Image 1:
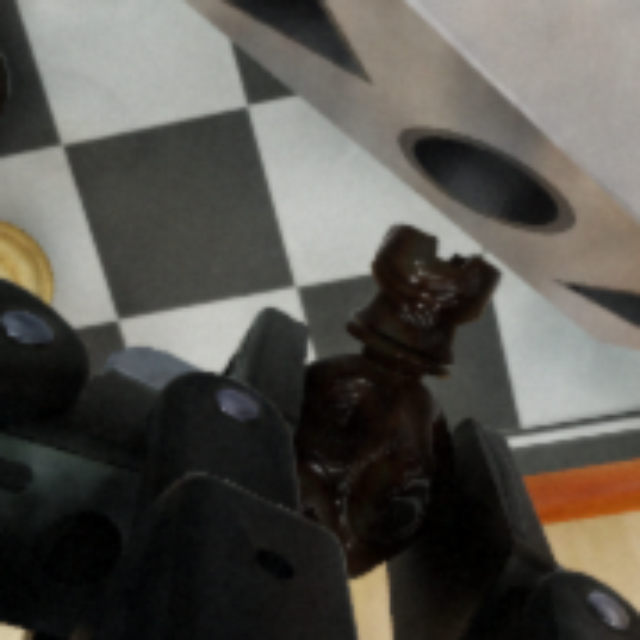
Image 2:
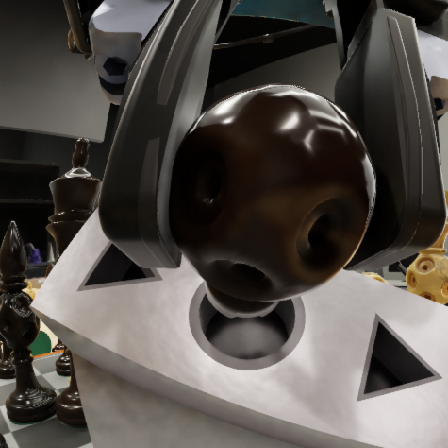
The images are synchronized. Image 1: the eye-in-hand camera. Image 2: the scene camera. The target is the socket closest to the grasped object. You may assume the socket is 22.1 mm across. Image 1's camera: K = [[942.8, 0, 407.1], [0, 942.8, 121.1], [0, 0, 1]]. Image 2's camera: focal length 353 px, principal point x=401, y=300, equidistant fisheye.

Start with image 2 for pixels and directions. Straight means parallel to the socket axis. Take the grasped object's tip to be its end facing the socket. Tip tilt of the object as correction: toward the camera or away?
As correction, the tip should be tilted 10° toward the camera.
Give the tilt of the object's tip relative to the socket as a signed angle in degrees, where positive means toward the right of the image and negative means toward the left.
-6°
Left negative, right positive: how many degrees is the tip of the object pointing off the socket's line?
-6°
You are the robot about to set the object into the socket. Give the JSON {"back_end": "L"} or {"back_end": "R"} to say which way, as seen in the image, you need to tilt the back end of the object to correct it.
{"back_end": "L"}
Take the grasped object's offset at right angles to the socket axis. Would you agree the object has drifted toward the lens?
No
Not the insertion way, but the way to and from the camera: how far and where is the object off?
1 mm too far from the camera
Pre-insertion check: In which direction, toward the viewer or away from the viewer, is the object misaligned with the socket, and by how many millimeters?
Away from the viewer, 1 mm
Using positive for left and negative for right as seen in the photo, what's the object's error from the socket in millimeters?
+1 mm
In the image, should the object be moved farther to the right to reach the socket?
Yes
